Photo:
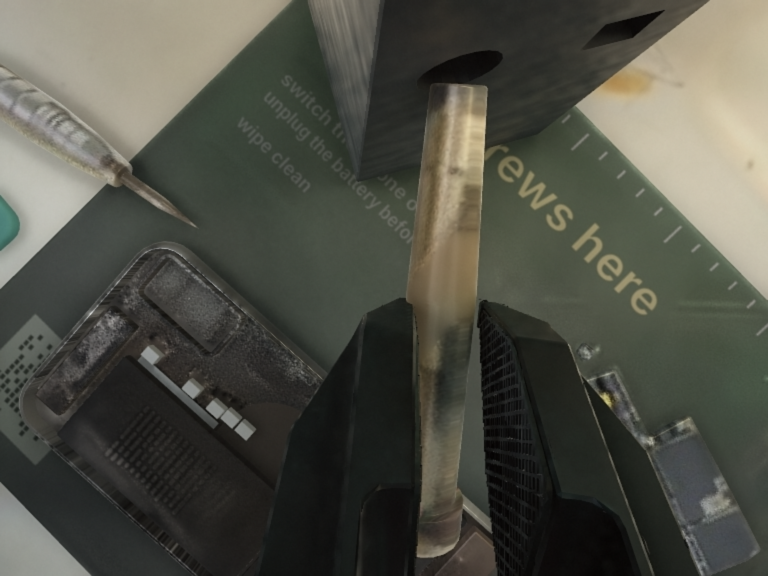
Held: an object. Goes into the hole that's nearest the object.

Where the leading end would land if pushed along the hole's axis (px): (455, 72)
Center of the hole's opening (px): (459, 71)
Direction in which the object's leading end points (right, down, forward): [0.05, -0.95, -0.32]
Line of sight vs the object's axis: 88.5°
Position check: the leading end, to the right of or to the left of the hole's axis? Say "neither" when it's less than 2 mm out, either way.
neither
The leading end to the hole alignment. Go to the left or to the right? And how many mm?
Right, 0.5 mm
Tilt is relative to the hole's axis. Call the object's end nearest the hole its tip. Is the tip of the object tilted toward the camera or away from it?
toward
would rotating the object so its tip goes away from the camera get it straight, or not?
yes
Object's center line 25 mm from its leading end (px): (446, 238)
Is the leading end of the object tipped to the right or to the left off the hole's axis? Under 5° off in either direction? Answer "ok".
Right
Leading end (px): (459, 84)
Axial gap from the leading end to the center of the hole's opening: 2.0 mm
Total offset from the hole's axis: 0.6 mm
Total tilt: 24.9°
